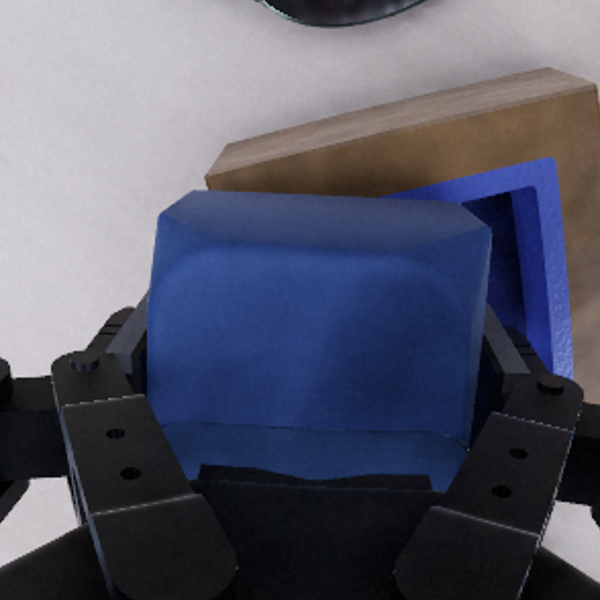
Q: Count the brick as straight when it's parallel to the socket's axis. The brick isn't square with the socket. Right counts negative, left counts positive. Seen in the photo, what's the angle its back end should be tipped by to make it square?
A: 2°
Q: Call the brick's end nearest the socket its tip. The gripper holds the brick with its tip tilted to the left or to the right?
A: The tip is tilted to the left.
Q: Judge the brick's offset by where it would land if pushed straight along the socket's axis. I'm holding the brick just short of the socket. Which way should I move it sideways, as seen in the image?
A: Right.
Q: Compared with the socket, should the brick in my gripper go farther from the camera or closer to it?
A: It should go farther from the camera.
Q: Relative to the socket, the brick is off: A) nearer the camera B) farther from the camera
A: A
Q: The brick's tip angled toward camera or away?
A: away
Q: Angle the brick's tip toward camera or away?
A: toward
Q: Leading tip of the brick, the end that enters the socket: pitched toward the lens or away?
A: Away
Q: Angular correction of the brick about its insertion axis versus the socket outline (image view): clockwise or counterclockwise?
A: counterclockwise
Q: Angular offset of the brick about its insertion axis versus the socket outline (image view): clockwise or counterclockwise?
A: clockwise
